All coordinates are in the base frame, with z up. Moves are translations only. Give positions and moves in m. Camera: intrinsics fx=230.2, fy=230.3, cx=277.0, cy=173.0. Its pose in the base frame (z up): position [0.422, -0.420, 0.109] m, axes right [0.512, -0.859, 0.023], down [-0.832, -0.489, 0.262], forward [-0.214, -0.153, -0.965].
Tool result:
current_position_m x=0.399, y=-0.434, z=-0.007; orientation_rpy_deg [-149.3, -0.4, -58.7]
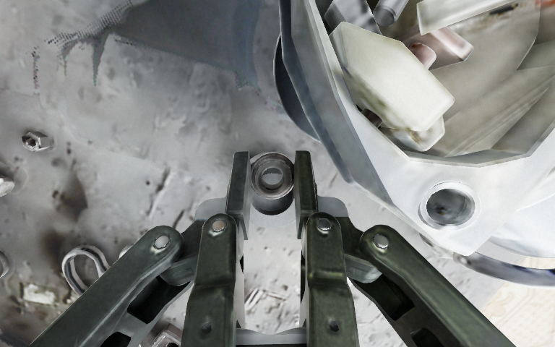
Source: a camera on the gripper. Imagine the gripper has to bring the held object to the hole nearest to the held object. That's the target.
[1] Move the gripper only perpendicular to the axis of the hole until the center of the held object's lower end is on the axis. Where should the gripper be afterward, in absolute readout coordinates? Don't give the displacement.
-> x=0.388, y=-0.440, z=-0.007
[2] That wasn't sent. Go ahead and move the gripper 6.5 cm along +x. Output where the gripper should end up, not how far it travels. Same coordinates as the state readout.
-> x=0.464, y=-0.434, z=-0.007
